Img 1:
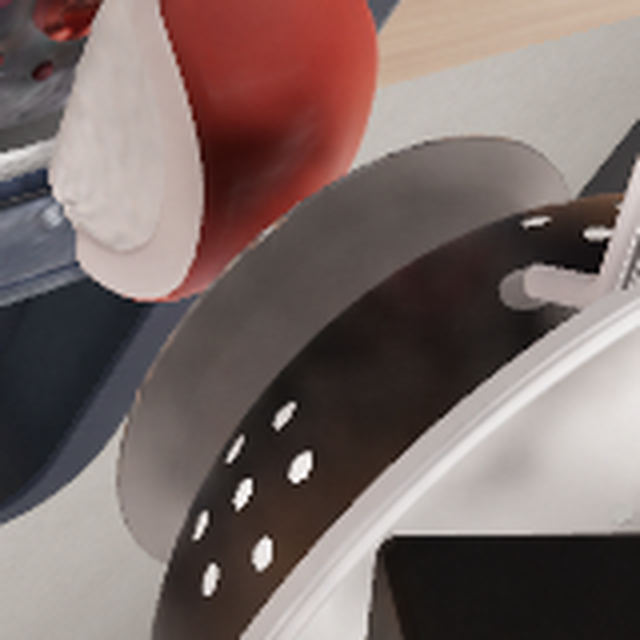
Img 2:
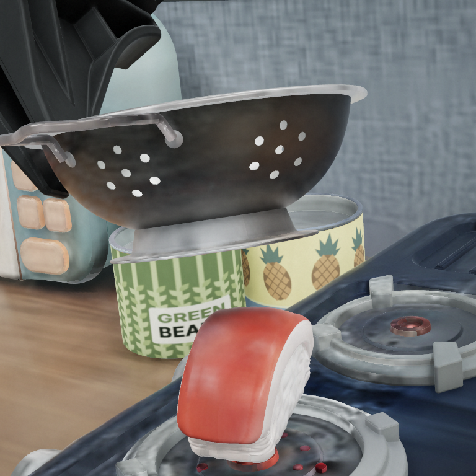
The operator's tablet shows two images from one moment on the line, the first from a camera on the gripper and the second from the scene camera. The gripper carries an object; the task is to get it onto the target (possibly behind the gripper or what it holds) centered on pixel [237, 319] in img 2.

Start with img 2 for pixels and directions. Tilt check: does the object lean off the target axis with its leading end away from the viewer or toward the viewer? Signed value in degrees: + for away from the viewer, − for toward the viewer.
-16.2
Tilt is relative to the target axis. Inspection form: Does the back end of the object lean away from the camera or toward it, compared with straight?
The back end leans 16.2° away from the camera.
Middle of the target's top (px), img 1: [276, 221]
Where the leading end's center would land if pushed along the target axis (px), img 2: [221, 313]
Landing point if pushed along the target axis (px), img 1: [245, 223]
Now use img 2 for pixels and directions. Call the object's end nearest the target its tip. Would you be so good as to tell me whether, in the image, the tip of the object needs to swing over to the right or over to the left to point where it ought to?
It needs to swing 2.6° over to the left.
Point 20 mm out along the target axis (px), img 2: [230, 254]
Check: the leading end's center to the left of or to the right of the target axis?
Left
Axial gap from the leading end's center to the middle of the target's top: 20.1 mm
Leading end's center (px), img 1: [356, 359]
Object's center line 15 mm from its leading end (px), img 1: [441, 460]
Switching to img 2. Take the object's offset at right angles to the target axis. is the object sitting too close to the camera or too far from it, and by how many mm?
too far from the camera, 5.7 mm
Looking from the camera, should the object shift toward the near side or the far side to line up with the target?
Near side
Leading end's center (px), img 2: [215, 248]
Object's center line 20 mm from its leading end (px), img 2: [204, 180]
